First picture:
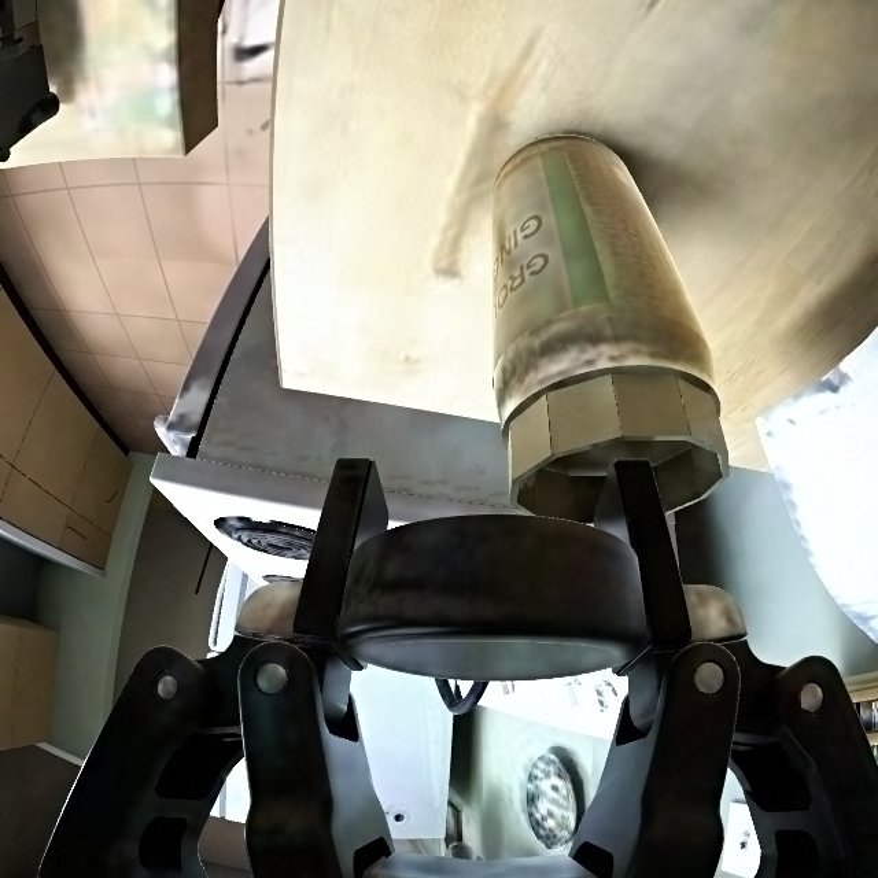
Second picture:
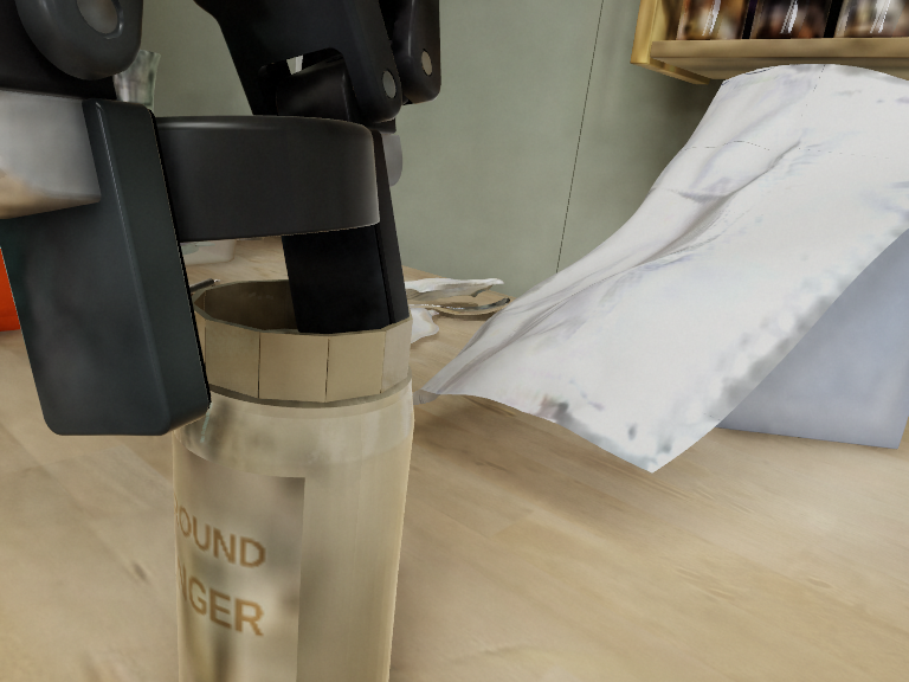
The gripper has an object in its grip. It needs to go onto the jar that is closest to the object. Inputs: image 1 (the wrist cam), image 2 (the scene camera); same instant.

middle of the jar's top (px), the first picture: (620, 491)
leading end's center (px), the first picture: (493, 578)
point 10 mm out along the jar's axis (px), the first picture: (625, 543)
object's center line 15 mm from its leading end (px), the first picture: (491, 663)
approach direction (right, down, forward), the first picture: [0.05, -0.88, 0.48]
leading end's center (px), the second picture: (224, 234)
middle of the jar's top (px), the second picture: (304, 304)
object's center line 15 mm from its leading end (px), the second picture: (210, 134)
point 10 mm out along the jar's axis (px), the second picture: (306, 253)
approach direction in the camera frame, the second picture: [-0.11, 0.95, 0.28]
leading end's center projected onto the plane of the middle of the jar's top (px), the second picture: (223, 329)
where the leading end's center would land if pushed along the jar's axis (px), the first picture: (494, 493)
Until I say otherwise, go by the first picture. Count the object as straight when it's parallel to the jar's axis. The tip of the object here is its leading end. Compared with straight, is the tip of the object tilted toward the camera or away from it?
The tip is tilted 10.7° away from the camera.
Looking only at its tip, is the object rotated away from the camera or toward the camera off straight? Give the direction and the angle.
Away from the camera, 10.7°
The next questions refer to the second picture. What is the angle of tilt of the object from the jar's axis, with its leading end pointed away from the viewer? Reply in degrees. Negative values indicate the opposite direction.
-6.5
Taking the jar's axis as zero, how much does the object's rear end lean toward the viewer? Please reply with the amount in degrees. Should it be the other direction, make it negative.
-6.5
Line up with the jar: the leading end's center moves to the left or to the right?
right
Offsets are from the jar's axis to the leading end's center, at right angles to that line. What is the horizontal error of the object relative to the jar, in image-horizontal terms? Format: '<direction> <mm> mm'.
left 13.7 mm
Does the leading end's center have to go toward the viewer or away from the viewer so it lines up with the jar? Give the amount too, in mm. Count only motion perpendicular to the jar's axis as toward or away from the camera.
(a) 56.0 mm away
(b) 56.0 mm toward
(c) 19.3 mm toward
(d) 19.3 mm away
d
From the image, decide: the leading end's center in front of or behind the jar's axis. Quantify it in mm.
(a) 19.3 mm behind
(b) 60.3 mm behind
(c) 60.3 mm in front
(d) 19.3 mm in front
d
